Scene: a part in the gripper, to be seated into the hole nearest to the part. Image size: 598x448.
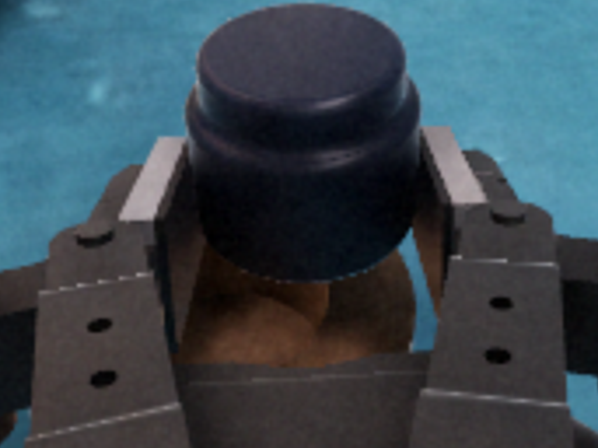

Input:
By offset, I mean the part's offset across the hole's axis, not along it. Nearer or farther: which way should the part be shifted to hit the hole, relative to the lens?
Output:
Nearer
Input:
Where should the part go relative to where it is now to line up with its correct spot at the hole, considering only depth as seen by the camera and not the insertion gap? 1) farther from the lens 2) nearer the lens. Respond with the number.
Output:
2
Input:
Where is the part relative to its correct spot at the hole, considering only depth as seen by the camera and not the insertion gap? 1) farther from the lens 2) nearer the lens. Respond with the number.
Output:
1
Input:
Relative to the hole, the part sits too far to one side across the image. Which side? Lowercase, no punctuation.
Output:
right
